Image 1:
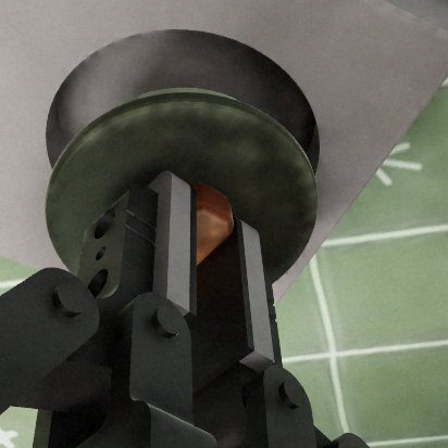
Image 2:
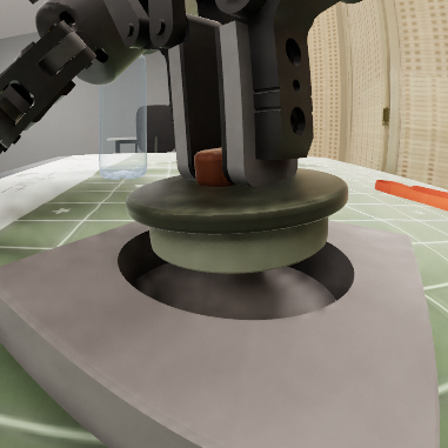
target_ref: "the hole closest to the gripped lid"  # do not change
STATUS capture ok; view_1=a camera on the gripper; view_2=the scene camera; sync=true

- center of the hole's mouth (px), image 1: [182, 151]
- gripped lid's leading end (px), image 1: [181, 179]
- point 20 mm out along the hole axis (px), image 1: [176, 207]
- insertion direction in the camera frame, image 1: [0.03, -0.58, 0.81]
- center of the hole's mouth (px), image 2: [237, 252]
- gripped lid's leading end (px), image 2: [239, 233]
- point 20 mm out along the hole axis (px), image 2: [241, 177]
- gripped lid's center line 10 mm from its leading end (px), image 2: [237, 198]
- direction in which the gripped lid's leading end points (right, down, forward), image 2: [0.12, 0.95, 0.28]
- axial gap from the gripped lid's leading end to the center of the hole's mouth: 4 mm
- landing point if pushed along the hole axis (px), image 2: [238, 245]
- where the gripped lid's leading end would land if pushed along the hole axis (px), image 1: [182, 170]
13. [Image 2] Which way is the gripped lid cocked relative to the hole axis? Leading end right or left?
right
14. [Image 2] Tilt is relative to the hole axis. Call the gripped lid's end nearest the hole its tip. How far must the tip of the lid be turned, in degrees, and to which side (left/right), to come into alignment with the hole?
6 degrees, left
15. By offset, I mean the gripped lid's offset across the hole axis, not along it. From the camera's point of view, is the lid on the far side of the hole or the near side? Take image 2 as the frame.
The far side
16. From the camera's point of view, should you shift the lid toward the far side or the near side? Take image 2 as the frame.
The near side
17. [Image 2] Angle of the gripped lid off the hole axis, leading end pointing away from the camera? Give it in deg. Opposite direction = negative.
2
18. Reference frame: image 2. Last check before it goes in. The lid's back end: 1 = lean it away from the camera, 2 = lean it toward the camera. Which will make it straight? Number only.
1
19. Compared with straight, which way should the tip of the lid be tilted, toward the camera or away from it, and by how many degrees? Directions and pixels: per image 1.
Toward the camera, 2°
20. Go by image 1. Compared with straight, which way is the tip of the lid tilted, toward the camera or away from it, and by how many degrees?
Away from the camera, 2°
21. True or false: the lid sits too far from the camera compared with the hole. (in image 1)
True
